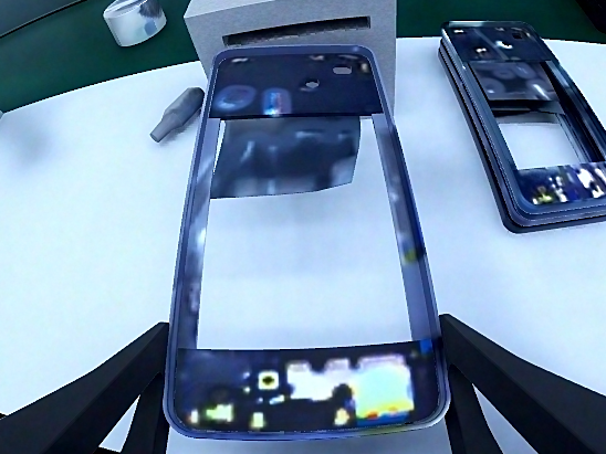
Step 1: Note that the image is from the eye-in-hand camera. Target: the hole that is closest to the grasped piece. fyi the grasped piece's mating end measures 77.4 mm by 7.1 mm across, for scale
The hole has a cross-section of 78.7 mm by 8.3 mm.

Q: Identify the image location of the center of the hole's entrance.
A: [295, 30]

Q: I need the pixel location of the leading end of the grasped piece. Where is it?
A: [293, 50]

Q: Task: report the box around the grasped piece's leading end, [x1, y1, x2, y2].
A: [223, 43, 363, 59]

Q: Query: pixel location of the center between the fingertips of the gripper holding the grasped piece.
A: [305, 338]

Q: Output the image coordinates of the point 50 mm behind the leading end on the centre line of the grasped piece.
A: [296, 118]

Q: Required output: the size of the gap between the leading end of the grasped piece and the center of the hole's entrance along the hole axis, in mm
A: 17.5 mm

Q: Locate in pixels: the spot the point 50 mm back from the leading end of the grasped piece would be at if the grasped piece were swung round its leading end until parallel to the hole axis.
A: [295, 118]

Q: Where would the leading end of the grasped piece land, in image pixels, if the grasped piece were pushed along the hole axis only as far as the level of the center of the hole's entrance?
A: [293, 32]

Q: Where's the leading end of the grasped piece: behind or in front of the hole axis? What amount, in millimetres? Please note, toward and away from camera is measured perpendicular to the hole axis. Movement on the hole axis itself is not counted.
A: Behind, 1.1 mm

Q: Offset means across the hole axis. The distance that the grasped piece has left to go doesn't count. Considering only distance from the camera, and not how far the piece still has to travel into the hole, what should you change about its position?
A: Move it closer to the camera

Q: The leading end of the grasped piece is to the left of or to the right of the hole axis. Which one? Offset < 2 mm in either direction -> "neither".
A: neither

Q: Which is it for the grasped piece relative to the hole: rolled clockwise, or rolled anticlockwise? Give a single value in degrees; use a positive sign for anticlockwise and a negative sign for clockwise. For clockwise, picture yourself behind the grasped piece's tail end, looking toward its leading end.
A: -8

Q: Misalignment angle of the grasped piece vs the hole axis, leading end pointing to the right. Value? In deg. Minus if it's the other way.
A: -1
